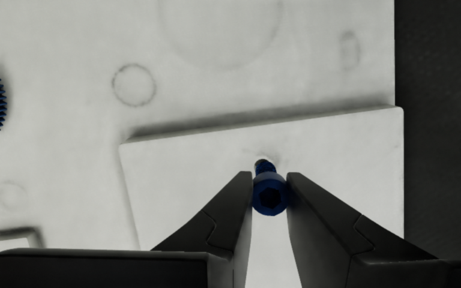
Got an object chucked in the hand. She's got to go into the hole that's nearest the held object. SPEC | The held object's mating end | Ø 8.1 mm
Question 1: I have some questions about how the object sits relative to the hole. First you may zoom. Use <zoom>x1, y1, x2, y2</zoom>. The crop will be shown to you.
<zoom>190, 100, 310, 220</zoom>
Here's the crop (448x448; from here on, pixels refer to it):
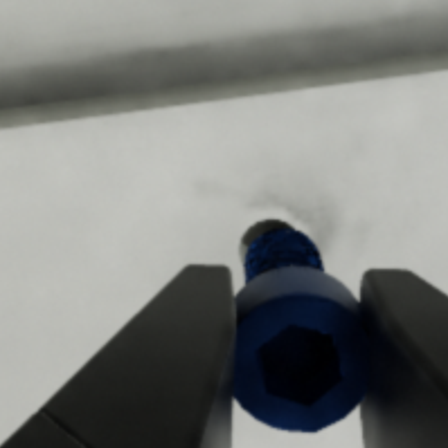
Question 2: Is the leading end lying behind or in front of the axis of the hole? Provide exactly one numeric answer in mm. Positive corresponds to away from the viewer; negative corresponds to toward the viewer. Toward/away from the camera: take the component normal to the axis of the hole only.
-13.3
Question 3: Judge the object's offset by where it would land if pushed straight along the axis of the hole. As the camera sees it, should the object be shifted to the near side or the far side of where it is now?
the far side
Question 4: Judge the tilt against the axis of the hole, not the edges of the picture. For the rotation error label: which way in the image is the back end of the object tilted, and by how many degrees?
Left, 3°
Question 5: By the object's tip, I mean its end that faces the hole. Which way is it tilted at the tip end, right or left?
right
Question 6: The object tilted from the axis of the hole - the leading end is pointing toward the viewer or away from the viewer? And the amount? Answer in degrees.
Away, 2°
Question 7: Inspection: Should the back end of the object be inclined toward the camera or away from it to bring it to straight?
The back end should be inclined 2° away from the camera.
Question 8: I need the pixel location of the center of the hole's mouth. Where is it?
(271, 249)
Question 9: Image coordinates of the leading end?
(282, 263)
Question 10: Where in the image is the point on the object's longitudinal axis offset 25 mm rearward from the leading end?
(297, 351)
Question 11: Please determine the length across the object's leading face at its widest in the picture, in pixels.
78 px
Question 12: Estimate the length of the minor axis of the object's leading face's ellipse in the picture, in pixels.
72 px
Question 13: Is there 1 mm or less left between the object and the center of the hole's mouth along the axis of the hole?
No
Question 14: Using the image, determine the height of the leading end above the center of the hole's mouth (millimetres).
43.2 mm
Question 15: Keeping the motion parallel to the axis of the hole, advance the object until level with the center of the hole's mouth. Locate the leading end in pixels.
(246, 163)
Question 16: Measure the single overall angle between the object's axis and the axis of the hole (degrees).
4°
